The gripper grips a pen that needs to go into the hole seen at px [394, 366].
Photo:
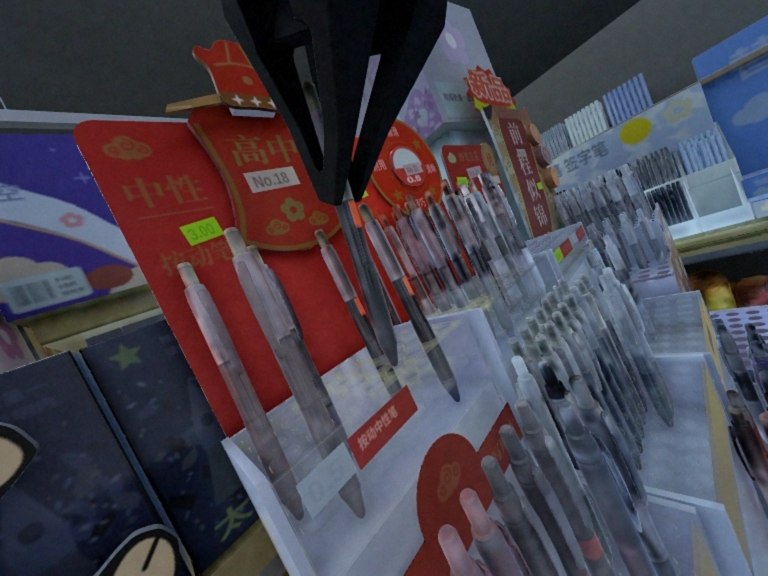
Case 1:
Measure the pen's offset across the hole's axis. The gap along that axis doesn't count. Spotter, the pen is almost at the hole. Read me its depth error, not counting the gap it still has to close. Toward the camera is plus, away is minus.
+6.1 mm
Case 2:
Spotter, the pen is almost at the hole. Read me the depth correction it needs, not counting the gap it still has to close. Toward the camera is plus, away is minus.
-6.1 mm
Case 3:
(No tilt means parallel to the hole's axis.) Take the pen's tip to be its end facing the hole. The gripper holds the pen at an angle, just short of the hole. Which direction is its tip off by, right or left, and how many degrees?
Left, 6 degrees
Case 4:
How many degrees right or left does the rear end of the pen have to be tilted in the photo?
6° left.
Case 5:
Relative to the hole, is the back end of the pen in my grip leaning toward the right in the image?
Yes
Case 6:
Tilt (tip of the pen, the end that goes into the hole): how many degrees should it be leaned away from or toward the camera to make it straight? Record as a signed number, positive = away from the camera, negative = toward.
-7°
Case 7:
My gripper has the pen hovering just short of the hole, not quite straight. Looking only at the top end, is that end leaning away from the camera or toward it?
Toward the camera.
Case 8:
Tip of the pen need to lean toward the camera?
Yes
